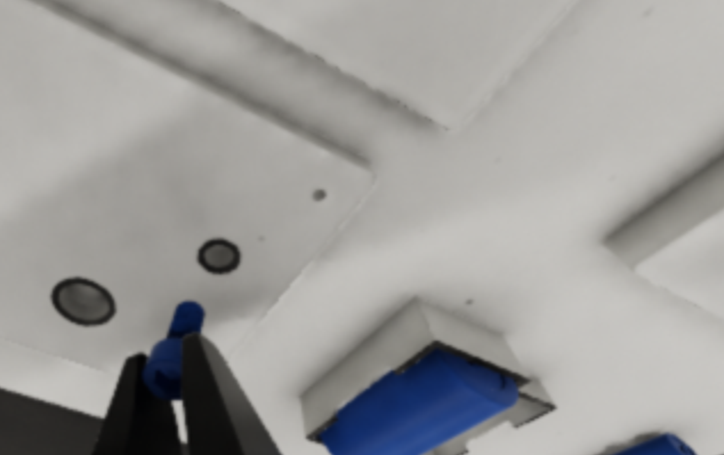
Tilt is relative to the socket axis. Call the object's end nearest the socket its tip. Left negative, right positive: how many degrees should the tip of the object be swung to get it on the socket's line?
-6°
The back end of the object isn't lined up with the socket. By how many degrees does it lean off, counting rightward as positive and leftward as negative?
-6°
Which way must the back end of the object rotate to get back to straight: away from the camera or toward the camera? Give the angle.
Away from the camera, 10°
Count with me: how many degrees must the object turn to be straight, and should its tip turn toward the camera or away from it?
10 degrees, toward the camera.
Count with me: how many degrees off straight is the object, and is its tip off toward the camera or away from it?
10 degrees, away from the camera.
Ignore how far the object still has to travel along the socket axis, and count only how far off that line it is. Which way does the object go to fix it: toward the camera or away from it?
Toward the camera, 7.4 mm.
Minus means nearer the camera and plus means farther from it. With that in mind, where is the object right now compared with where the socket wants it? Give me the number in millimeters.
+7.4 mm
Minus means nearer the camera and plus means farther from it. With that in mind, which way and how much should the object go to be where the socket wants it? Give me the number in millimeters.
-7.4 mm
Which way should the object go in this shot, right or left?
It should go right.
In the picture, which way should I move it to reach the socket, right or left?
right
